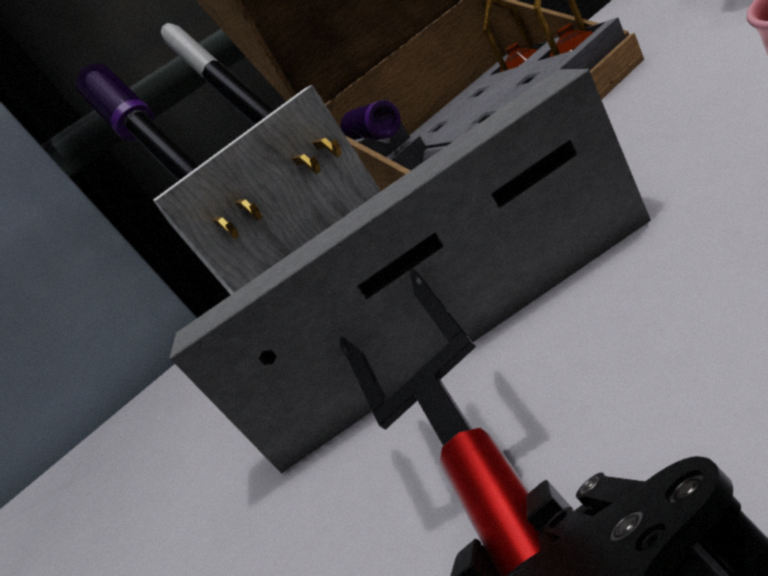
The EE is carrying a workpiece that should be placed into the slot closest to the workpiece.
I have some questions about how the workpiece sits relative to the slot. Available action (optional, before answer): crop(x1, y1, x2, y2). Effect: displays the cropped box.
crop(160, 126, 610, 576)
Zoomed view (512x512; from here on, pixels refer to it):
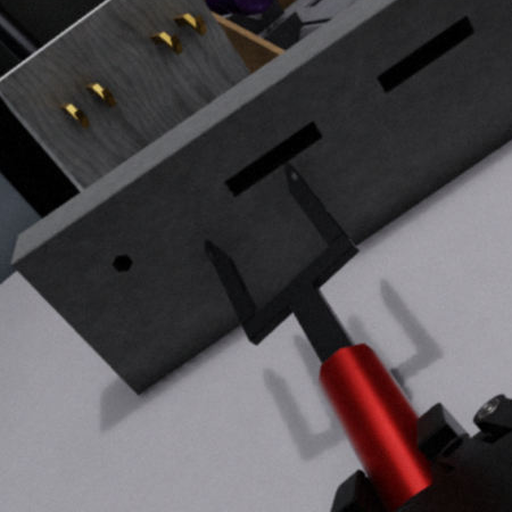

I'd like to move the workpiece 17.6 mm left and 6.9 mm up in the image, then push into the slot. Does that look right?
Not yet. That move goes the wrong way. Swing the workpiece's rear end 7 degrees left and 11 degrees up in the image, pivoting on its leading end. Twist it 12 degrees clockwise, as seen from its rear end. Shift the workpiece 17.6 mm right and 6.9 mm up in the image. Then guide it straight in.

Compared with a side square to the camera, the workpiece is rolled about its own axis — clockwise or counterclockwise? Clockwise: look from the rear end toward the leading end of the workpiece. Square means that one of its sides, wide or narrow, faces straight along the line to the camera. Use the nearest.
counterclockwise
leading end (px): (248, 205)
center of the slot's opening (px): (273, 159)
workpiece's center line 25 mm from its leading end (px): (271, 244)
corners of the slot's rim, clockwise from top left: (223, 182), (313, 120), (323, 136), (234, 197)
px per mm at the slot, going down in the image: 2.3
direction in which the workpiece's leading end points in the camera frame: [-0.33, -0.50, 0.80]
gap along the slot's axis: 30.2 mm
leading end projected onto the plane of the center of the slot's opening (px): (232, 178)
